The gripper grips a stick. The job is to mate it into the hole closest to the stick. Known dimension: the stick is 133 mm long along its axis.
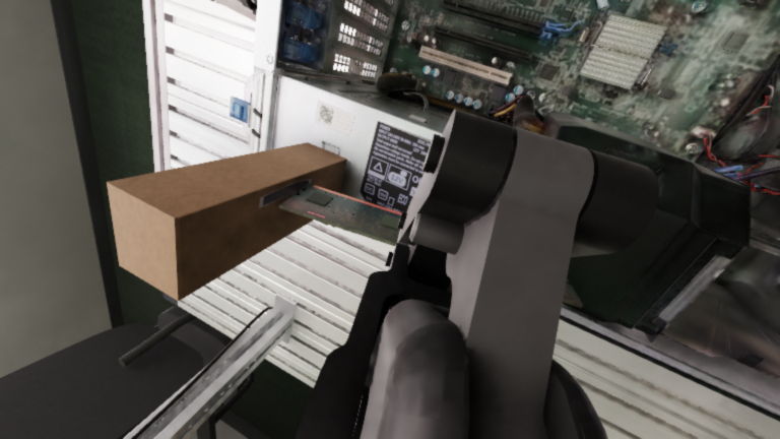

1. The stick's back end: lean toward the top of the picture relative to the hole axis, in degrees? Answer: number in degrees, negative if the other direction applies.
6.5

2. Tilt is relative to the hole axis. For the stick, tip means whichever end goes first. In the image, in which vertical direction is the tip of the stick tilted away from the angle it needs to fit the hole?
Down

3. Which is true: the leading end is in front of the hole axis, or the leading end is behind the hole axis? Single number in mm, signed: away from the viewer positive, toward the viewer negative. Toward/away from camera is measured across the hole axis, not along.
0

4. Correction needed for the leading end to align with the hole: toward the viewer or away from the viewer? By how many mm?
0 mm

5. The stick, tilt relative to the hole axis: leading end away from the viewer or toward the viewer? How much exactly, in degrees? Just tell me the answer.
8.4° toward
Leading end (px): (295, 194)
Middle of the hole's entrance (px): (288, 190)
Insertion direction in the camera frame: [-0.89, -0.40, 0.20]
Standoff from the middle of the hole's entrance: 4 mm
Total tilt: 10.6°
